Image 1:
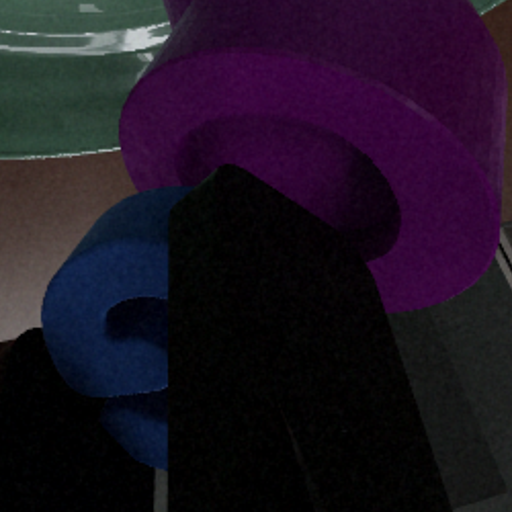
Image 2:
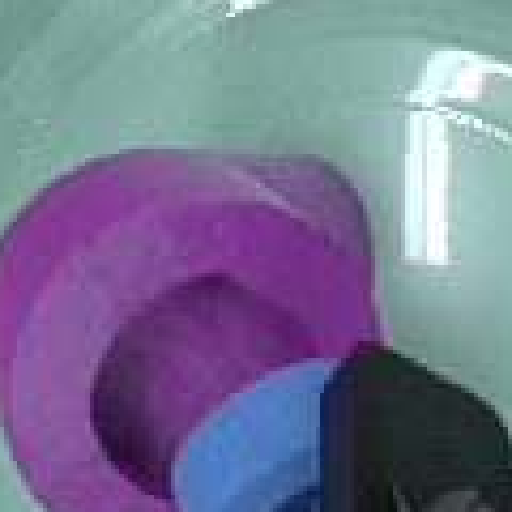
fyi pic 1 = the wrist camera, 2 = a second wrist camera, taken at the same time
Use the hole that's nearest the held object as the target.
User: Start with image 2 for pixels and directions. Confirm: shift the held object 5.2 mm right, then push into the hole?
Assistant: No. That move goes the wrong way. Tilt the held object's tail end 23° up in the image, pivoting on its leading end. Move the held object 5.2 mm left. Then slide it straight in.
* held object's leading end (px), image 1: [201, 297]
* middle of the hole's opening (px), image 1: [282, 198]
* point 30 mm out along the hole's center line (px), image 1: [209, 399]
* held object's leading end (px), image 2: [289, 450]
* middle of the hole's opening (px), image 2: [204, 394]
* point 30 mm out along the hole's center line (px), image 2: [279, 494]
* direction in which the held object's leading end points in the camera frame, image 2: [-0.32, -0.78, 0.54]
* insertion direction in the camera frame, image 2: [-0.37, -0.48, 0.80]
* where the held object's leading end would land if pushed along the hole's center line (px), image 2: [240, 390]
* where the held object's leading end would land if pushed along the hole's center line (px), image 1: [249, 183]
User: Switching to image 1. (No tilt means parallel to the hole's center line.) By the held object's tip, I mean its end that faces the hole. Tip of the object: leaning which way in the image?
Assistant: Left
